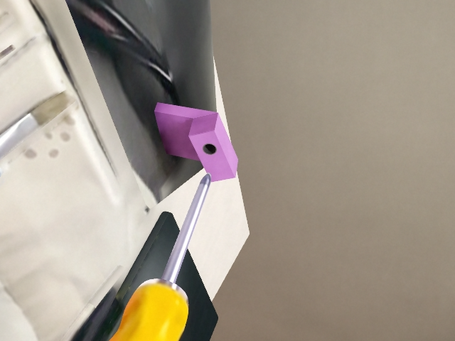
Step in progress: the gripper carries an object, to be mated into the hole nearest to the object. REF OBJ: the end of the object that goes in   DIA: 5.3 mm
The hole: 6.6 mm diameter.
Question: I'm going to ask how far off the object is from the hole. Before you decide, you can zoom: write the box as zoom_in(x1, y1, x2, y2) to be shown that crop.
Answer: zoom_in(160, 130, 270, 240)
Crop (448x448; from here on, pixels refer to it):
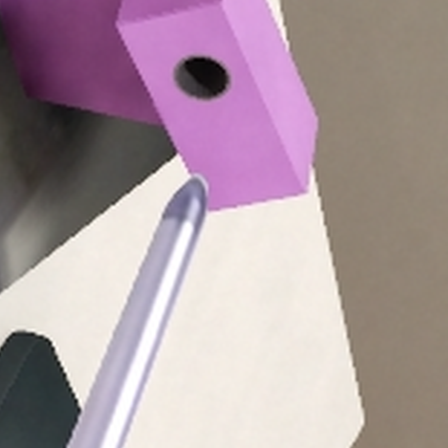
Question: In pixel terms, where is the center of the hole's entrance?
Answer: (202, 77)
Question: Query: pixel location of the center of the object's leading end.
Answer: (198, 180)
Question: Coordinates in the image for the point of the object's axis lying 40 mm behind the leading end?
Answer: (121, 378)
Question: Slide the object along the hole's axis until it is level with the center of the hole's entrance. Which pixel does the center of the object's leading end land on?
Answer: (211, 119)
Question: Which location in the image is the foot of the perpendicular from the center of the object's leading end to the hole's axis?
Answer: (188, 138)
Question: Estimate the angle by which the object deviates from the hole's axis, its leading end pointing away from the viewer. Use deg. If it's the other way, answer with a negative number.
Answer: +9
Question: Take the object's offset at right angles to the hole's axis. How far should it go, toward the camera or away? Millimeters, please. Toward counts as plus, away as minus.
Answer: +6.6 mm
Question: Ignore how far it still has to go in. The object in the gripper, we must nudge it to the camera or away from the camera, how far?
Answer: To the camera, 6.6 mm.
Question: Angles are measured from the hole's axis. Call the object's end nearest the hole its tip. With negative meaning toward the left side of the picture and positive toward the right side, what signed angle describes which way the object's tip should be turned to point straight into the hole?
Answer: -6°
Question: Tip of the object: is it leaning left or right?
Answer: Right.
